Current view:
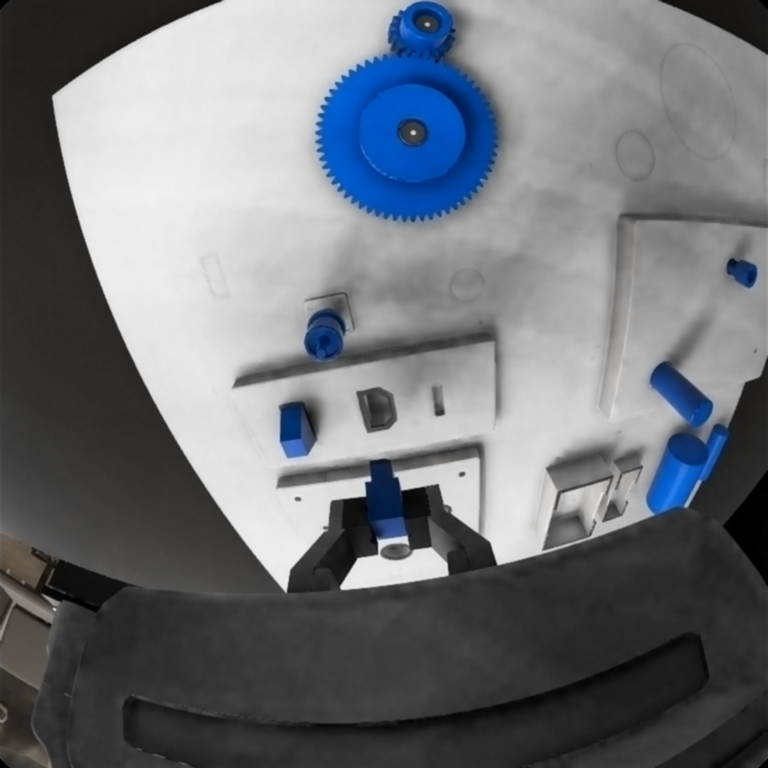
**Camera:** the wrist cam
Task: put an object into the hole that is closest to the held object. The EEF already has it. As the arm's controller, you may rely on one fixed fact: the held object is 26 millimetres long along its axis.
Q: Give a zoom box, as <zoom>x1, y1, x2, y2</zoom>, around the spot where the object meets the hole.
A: <zoom>290, 330, 500, 540</zoom>
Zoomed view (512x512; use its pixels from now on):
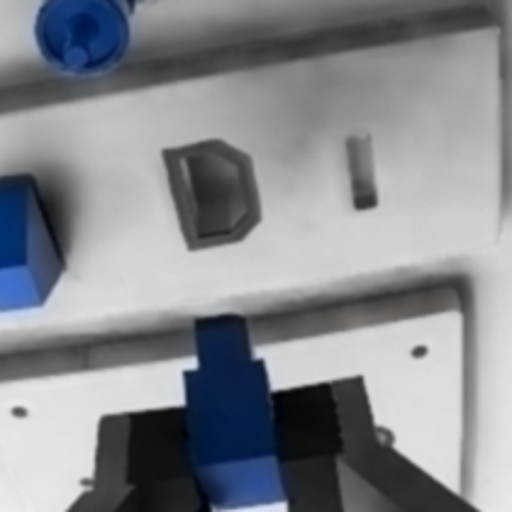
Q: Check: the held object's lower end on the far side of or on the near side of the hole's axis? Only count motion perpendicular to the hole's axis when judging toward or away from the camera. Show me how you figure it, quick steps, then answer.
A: Leading end at [226, 339], hole at [215, 196]
Gap along the axis ≈ 27.4 mm
Pushed straight in, it lands at [218, 236]
Its miss has a component of 40.3 px to the far side
Scale that way ≈ 4.27 px/mm
Offset = 40.3 / 4.27 = 9.4 mm
So: far side
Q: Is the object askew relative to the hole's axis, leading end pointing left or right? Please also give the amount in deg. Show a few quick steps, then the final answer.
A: Leading end at [226, 339]
20 mm back along its center line: [239, 450]
If it were straight, that would be at [233, 433]
The difference has a component of 4.8 px right
At about 6.63 px/mm, that's 4.8 / 6.63 = 0.7 mm
Its back end leans asin(0.7 / 20) = 2° that way, so its leading end points left
So: 2° left
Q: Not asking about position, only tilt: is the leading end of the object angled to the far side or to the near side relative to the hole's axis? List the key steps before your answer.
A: If it were straight, the object would be seen about 45° from end-on
It's seen about 60° from end-on
Its back end leans 60 - 45 = 15° to the far side, so its leading end points to the near side
So: near side
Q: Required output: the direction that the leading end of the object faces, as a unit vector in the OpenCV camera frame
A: [-0.10, -0.73, 0.68]
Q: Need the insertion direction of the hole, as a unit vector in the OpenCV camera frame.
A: [-0.06, -0.53, 0.85]
